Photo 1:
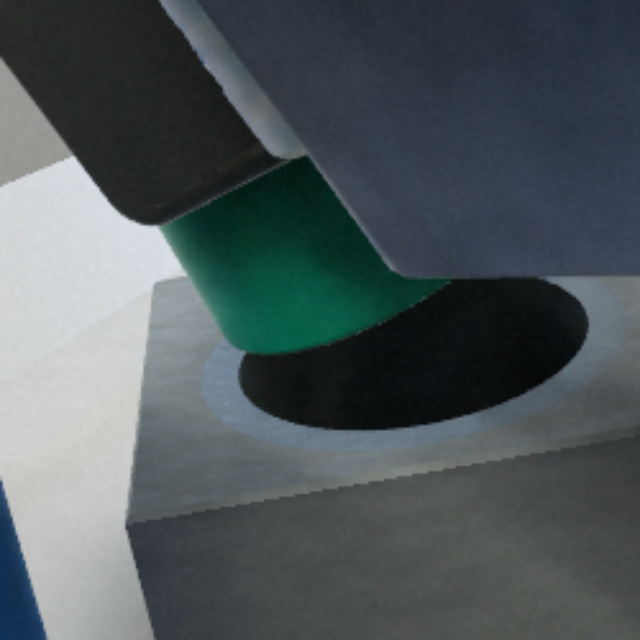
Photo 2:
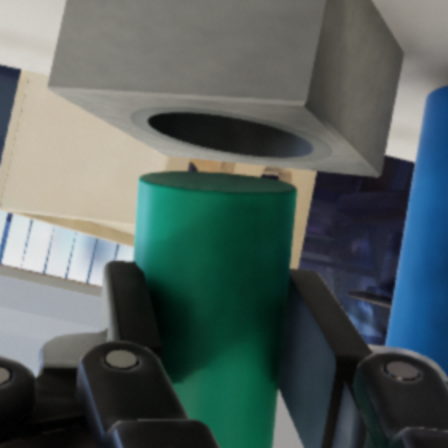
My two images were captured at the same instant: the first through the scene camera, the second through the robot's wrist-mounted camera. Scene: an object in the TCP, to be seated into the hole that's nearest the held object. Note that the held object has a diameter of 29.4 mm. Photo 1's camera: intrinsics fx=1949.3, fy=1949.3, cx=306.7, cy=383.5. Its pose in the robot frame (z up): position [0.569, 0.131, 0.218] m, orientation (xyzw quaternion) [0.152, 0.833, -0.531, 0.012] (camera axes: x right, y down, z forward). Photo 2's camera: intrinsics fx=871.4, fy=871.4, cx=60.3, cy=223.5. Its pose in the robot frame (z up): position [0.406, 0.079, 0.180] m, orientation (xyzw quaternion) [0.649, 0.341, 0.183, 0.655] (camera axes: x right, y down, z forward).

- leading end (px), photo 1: [374, 255]
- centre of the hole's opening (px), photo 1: [411, 344]
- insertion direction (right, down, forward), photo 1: [0.18, 0.88, 0.43]
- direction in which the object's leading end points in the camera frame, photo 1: [0.47, 0.79, 0.39]
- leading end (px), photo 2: [216, 181]
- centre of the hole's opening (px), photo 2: [229, 136]
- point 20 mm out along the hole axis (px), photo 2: [207, 241]
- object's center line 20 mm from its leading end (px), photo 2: [208, 284]
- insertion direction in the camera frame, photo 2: [0.21, -0.97, 0.07]
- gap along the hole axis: 8.3 mm
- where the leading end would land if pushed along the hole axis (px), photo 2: [225, 138]
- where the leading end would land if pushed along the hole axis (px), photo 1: [390, 340]

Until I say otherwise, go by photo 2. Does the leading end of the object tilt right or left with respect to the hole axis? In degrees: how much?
7° left

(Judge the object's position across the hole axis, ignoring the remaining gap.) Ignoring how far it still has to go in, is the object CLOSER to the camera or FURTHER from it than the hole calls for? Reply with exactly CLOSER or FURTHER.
FURTHER

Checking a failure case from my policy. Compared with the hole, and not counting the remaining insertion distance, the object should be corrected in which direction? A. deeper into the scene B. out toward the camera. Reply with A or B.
B

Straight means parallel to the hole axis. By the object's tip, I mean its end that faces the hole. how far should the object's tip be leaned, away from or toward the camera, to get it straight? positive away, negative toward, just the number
+16°

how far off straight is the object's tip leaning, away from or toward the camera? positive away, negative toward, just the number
-16°

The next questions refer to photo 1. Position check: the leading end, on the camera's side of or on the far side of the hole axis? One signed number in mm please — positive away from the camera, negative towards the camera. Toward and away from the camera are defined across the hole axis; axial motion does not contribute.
+1.5

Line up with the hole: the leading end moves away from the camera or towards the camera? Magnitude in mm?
1.5 mm towards
